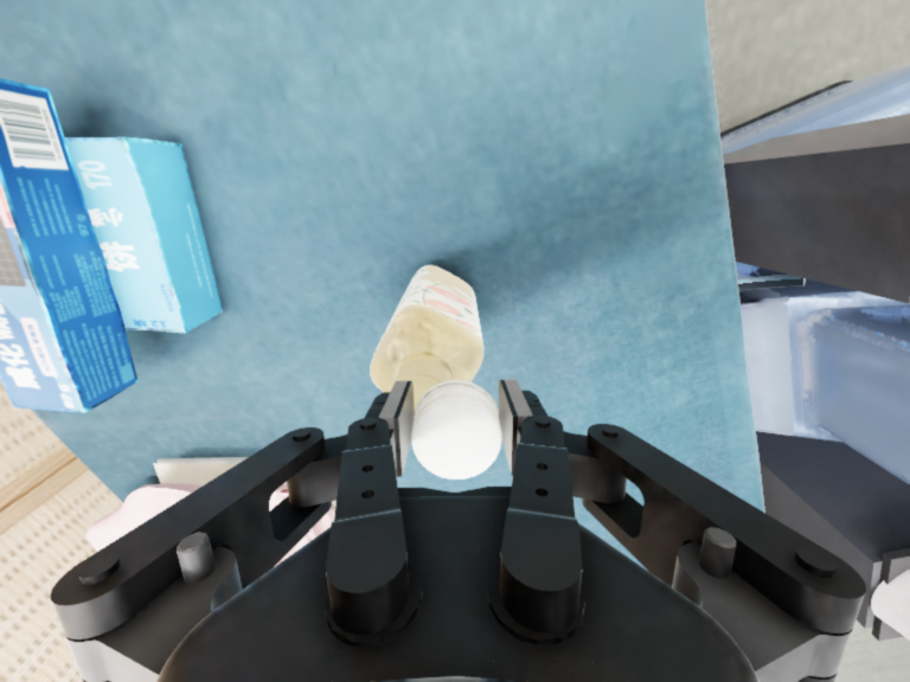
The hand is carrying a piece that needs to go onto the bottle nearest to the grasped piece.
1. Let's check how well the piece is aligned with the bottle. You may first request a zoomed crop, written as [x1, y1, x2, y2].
[330, 280, 560, 510]
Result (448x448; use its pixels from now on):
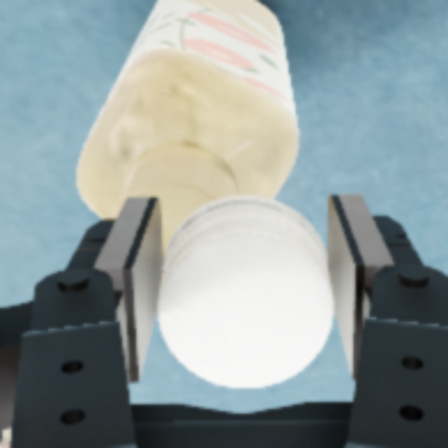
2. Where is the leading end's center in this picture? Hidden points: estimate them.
(245, 272)
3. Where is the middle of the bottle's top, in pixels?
(172, 238)
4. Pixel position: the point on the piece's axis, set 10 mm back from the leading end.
(245, 293)
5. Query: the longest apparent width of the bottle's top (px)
129
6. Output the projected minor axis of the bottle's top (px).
110
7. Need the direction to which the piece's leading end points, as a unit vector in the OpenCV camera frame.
[0.00, -0.25, 0.97]
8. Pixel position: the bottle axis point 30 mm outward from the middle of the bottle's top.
(159, 314)
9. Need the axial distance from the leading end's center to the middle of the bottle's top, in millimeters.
14.7
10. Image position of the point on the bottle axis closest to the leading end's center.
(166, 272)
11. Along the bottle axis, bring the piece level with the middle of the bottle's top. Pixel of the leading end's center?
(245, 238)
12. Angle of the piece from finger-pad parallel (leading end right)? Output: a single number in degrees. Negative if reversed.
0
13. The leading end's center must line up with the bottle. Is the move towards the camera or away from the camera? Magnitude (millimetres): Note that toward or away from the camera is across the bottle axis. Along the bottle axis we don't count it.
1.8 mm away
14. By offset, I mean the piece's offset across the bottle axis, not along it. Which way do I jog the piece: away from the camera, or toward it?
away
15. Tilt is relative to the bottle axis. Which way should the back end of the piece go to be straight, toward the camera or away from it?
Away from the camera, by 8°.
